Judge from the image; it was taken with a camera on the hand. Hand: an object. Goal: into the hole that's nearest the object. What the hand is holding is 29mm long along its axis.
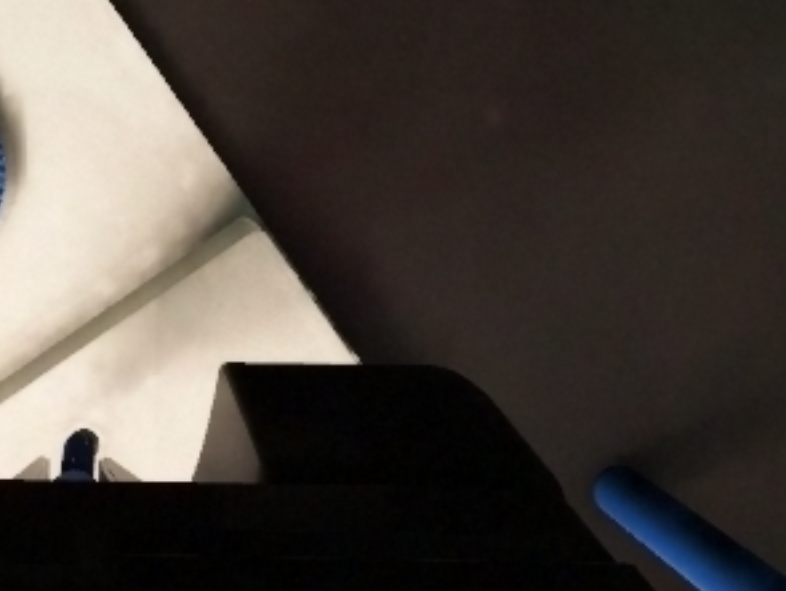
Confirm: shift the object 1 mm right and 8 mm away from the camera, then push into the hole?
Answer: No. Tilt the object's back end 4° right and 4° away from the camera, pivoting on its leading end. Then make that move, and slide it straight in.
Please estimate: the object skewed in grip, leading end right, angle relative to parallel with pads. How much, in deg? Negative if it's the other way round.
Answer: 4
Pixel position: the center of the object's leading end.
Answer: (79, 447)
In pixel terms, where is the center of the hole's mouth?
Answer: (83, 444)
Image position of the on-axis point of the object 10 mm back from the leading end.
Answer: (77, 470)
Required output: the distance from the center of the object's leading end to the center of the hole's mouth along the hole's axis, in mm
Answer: 14 mm
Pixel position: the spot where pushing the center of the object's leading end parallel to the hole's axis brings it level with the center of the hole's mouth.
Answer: (77, 417)
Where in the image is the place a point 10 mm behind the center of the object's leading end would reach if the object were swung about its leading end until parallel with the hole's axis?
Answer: (80, 473)
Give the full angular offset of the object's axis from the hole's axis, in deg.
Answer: 5°
